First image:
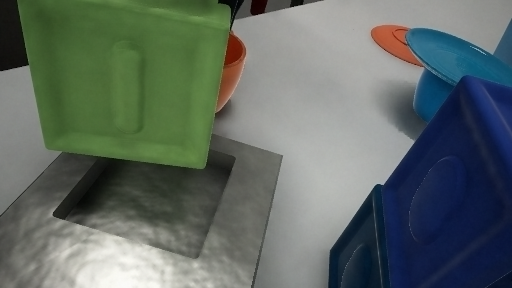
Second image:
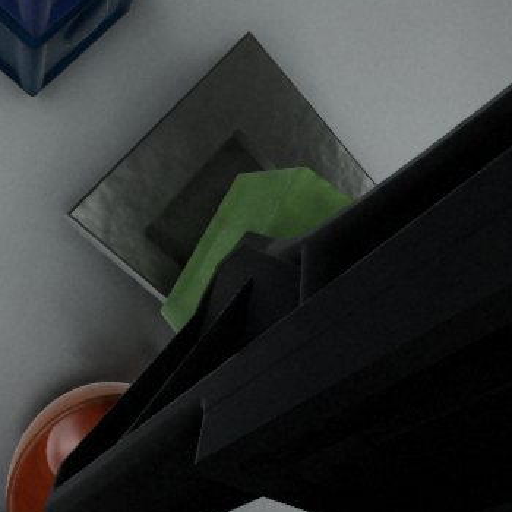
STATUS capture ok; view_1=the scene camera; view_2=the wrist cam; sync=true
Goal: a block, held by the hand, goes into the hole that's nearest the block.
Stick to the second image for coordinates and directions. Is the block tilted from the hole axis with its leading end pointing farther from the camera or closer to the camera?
Farther
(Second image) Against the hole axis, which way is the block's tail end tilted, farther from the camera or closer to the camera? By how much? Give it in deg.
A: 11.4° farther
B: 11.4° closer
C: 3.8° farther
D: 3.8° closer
D
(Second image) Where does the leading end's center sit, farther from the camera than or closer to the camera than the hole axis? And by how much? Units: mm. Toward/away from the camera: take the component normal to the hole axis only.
Closer, 0.1 mm
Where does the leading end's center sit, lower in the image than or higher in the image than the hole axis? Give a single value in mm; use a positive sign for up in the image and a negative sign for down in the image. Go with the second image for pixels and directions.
-18.1
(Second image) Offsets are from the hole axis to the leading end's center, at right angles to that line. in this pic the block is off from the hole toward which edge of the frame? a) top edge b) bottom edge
b
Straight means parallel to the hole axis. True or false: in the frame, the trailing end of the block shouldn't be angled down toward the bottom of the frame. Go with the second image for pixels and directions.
True
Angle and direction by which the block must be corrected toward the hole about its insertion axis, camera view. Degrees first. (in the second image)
13.5° clockwise
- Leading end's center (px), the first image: [144, 120]
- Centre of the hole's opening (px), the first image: [157, 182]
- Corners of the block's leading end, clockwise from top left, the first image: [98, 79], [213, 99], [204, 172], [43, 151]
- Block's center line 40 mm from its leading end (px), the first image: [147, 23]
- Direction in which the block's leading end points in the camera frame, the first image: [-0.21, 0.79, 0.57]
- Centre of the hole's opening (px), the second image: [244, 228]
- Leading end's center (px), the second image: [263, 276]
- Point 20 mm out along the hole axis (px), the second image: [265, 226]
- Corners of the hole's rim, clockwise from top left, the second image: [239, 126], [329, 224], [248, 327], [140, 232]
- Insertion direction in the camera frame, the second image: [-0.47, -0.03, 0.88]
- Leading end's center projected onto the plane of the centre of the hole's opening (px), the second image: [243, 274]
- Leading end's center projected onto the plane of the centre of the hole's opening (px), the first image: [145, 152]
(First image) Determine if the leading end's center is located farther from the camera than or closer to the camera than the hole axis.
Farther
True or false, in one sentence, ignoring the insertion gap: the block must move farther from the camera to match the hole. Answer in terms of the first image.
False, it must not move farther from the camera.
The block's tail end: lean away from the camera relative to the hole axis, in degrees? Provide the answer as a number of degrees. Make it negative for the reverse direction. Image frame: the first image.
6.9
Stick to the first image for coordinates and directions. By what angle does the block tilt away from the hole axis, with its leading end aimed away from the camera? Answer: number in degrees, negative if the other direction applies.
-6.9
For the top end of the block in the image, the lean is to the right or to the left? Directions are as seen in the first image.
right
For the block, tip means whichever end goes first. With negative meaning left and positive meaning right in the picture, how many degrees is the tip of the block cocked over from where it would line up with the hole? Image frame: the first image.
-1.9°
